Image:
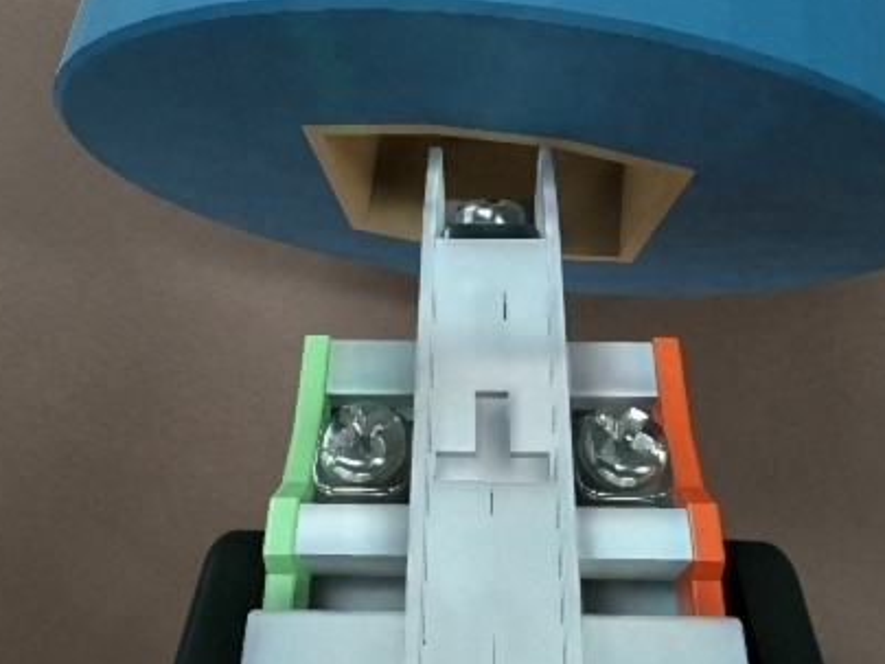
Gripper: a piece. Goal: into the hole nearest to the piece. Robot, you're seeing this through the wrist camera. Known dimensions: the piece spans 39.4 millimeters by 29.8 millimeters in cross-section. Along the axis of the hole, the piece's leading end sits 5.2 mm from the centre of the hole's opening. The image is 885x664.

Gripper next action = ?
Tilt the piece's rear end 6° left and 14° to the far side, pivoting on its leading end. Shift the piece 8.5 mm to the far side. Then slide it straight in.
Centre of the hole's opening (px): x=492, y=204
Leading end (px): x=489, y=233
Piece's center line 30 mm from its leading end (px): x=491, y=575
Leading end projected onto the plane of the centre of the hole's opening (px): x=495, y=182
